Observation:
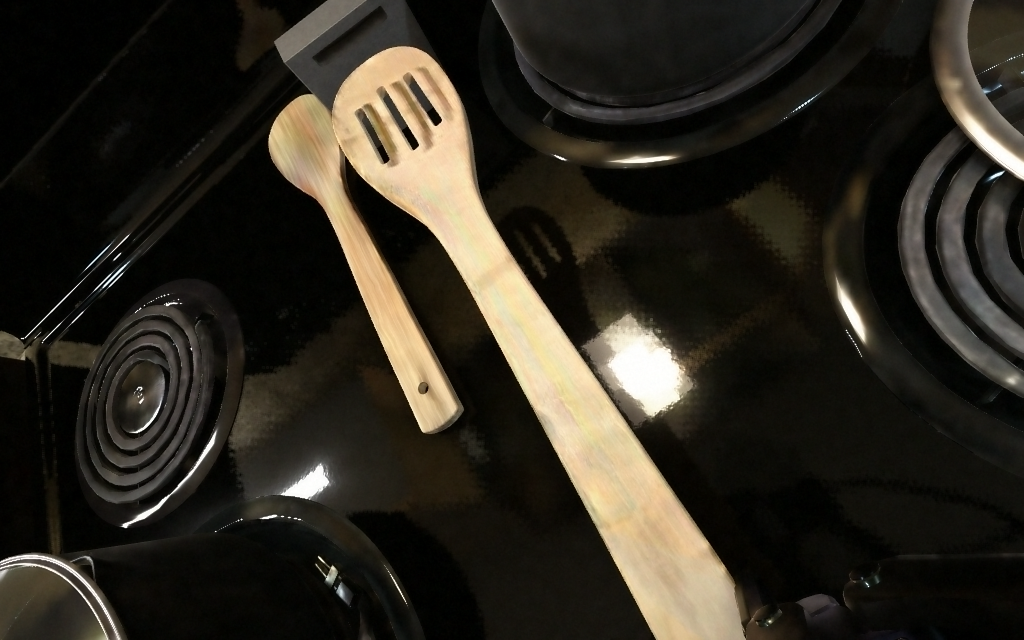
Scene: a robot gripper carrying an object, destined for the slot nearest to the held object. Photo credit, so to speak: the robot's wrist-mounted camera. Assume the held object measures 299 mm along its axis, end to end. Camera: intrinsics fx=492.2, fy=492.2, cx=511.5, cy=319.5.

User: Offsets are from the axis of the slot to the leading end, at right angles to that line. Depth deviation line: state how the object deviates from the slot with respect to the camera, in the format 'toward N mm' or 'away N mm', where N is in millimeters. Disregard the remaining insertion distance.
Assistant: toward 11.3 mm
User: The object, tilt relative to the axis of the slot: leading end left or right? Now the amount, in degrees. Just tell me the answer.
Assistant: 0 degrees
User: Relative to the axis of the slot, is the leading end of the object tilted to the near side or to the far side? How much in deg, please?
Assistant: 1 degree to the far side
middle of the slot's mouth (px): [351, 38]
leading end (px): [367, 65]
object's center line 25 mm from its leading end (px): [384, 94]
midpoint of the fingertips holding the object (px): [722, 639]
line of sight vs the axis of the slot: 31 degrees
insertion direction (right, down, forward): [-0.46, -0.77, 0.44]
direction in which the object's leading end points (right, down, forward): [-0.45, -0.77, 0.45]
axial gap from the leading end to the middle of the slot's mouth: 0.0441 m
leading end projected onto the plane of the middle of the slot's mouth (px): [339, 20]
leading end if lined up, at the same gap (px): [378, 84]
